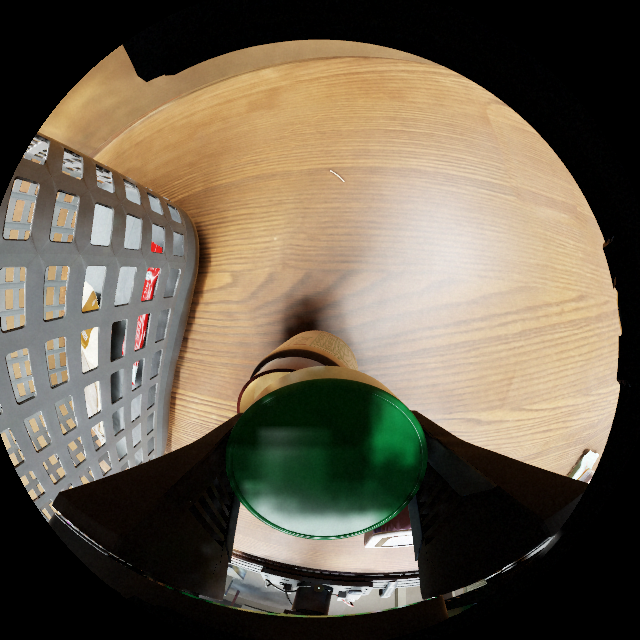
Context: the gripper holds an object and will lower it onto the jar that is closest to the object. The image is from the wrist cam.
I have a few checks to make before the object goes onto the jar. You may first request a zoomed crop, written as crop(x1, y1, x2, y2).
crop(180, 290, 480, 590)
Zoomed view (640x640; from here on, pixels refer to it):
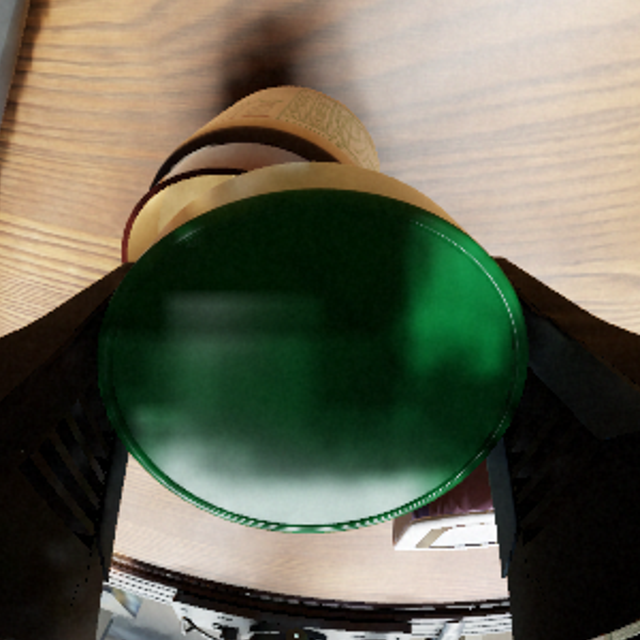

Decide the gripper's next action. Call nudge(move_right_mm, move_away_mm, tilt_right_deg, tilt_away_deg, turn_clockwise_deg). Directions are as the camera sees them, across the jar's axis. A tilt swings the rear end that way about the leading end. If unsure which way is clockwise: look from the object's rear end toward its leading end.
nudge(-18.5, 10.8, -6, 13, 0)

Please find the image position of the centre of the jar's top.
(235, 284)

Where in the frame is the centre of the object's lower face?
(311, 338)

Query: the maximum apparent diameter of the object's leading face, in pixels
356

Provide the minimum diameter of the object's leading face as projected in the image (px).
303

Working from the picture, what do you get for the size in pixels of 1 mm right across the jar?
4.3

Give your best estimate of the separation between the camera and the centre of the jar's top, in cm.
12.0 cm

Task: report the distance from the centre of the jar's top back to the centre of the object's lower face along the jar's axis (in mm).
22.7

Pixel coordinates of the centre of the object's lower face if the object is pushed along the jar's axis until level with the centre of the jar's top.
(325, 275)

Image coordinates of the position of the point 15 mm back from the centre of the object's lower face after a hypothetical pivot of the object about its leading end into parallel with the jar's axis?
(298, 394)
